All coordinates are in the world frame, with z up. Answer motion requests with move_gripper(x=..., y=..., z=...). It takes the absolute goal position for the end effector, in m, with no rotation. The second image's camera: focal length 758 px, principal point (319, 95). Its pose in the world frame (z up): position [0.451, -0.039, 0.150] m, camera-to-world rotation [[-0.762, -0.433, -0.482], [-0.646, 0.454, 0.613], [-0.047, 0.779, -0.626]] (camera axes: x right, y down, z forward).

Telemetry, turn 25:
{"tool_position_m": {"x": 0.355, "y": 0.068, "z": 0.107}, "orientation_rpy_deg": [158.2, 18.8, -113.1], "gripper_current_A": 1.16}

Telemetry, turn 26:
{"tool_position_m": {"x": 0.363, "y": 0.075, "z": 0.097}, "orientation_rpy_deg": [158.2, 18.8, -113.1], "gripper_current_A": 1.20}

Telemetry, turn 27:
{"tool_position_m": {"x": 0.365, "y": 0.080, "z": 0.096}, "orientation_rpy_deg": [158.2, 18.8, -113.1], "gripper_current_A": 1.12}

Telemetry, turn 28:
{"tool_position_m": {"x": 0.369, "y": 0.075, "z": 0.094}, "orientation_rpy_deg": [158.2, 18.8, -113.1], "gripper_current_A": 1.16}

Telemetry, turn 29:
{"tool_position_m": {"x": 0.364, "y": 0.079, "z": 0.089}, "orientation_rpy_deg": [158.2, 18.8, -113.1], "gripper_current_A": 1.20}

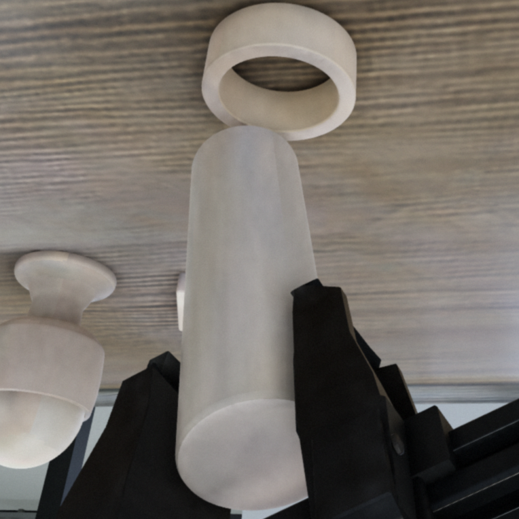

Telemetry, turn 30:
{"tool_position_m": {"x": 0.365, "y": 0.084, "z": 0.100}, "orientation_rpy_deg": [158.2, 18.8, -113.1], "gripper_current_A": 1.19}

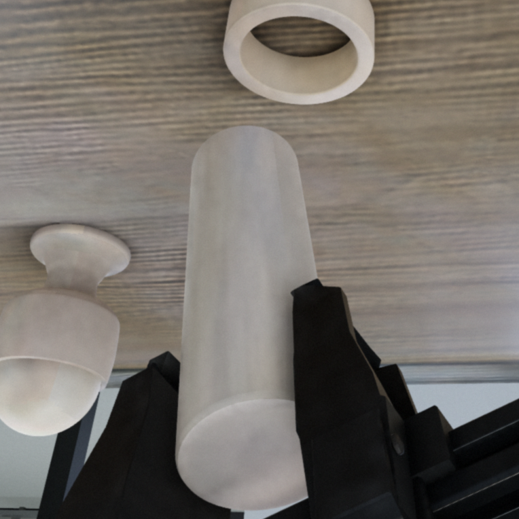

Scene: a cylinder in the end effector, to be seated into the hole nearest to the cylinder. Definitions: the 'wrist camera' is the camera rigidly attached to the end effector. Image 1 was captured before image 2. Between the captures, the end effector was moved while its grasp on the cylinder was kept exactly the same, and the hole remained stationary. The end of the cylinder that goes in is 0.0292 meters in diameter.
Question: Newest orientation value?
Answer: [158.2, 18.8, -113.1]

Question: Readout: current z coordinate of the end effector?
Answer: 0.100 m

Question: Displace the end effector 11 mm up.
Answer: move_gripper(x=0.365, y=0.084, z=0.111)

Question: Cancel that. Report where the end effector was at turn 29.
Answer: {"x": 0.364, "y": 0.079, "z": 0.089}
